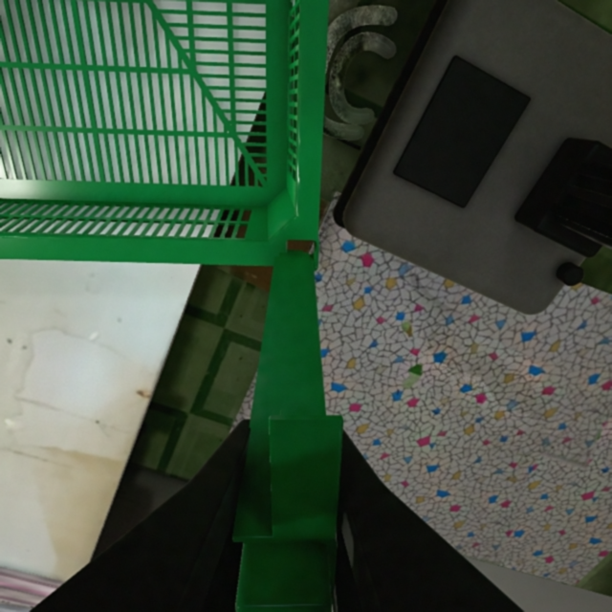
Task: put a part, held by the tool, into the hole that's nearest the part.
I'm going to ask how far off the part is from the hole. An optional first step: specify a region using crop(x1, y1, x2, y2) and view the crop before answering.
crop(250, 220, 350, 320)
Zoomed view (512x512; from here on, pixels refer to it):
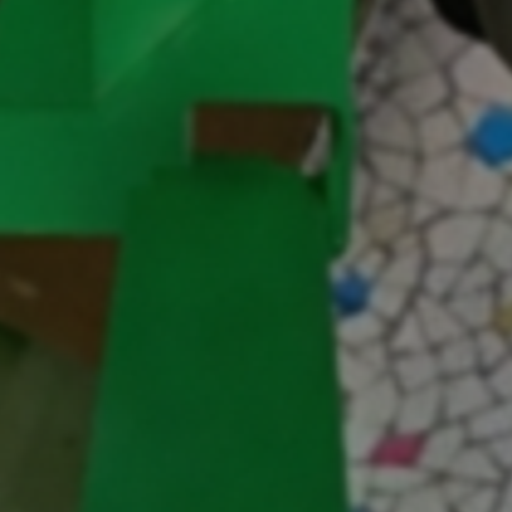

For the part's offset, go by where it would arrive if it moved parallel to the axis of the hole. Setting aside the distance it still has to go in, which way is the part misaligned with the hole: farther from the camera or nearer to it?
Farther

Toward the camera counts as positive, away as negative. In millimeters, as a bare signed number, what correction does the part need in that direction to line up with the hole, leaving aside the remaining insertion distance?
5
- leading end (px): [229, 237]
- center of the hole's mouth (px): [262, 177]
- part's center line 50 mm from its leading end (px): [222, 453]
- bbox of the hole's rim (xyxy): [184, 100, 342, 251]
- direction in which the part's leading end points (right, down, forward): [-0.01, -0.44, 0.90]
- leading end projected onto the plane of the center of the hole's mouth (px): [230, 217]
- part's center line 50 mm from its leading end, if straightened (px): [221, 444]
